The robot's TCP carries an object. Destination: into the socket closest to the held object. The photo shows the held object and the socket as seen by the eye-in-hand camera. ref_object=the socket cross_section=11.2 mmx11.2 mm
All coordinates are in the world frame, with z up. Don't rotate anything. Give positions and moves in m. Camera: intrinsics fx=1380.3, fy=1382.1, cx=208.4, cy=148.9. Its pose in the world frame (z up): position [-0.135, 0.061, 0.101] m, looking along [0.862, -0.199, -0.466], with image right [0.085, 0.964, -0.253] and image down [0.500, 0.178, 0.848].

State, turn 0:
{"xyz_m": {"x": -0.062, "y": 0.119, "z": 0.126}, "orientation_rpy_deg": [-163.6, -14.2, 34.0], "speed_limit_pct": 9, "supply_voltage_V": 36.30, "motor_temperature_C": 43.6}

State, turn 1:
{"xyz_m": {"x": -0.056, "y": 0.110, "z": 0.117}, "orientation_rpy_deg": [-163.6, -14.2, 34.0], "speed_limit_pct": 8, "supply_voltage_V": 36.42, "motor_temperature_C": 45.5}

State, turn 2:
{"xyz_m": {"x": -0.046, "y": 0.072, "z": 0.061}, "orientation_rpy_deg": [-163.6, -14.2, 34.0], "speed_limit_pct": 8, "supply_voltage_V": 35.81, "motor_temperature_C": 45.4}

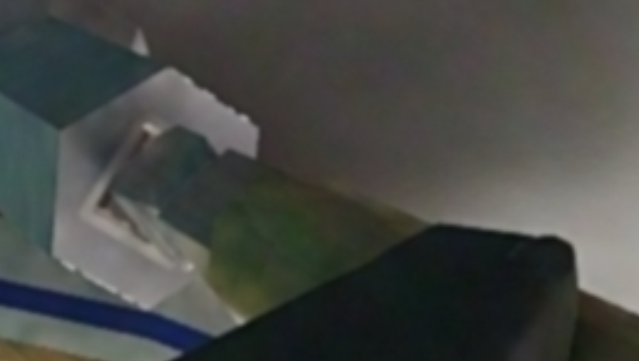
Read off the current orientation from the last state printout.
[-163.6, -14.2, 34.0]

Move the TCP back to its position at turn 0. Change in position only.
{"x": -0.016, "y": 0.047, "z": 0.065}

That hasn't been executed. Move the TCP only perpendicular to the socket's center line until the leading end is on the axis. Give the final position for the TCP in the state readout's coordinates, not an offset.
{"x": -0.044, "y": 0.074, "z": 0.062}
